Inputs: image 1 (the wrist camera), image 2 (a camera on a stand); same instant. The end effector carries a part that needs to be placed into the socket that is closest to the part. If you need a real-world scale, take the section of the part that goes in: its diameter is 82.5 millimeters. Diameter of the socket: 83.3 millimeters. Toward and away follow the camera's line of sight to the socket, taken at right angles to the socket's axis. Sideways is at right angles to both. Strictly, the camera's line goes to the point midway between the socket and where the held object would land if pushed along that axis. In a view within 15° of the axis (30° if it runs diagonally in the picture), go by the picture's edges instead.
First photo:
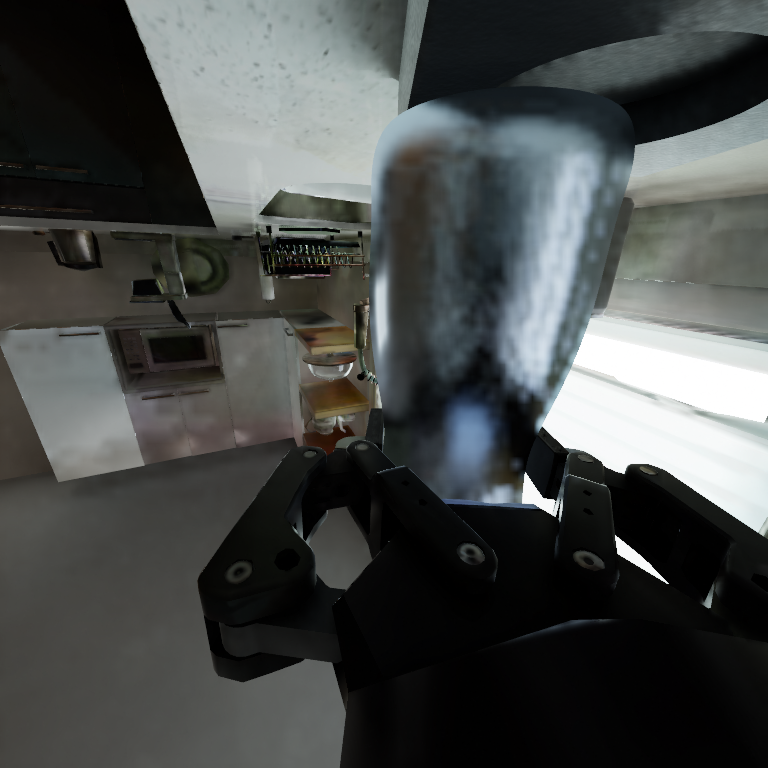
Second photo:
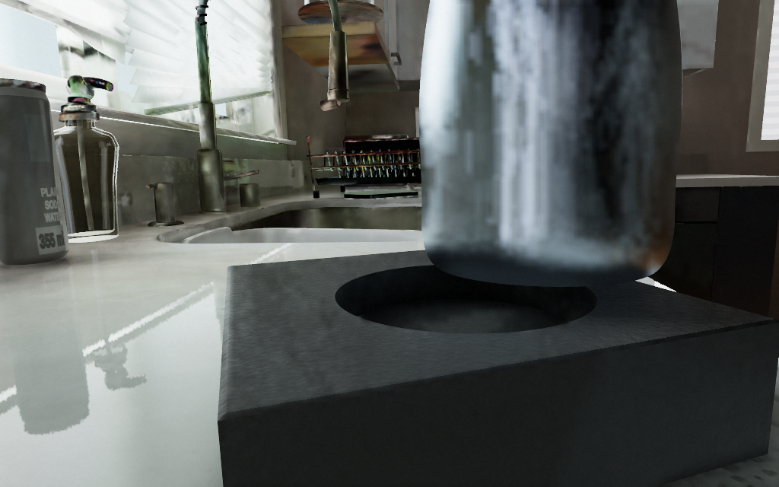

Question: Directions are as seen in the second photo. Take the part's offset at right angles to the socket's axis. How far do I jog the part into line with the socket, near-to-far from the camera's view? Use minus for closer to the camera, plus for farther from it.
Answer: -19.2 mm
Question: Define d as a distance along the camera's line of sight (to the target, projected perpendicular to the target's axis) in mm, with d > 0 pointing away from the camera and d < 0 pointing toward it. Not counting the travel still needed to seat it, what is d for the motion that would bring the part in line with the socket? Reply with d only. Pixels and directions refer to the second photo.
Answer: -19.2
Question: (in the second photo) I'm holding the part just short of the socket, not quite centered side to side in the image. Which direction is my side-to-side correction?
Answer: Leftward.
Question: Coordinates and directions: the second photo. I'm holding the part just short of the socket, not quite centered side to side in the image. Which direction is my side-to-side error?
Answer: Rightward.
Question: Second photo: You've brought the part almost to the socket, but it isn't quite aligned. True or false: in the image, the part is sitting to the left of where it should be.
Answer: False
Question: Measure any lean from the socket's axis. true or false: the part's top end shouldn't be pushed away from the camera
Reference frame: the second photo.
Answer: true
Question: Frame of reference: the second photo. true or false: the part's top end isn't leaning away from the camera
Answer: false
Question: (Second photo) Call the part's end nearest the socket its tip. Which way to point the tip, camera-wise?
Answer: Away from the camera.
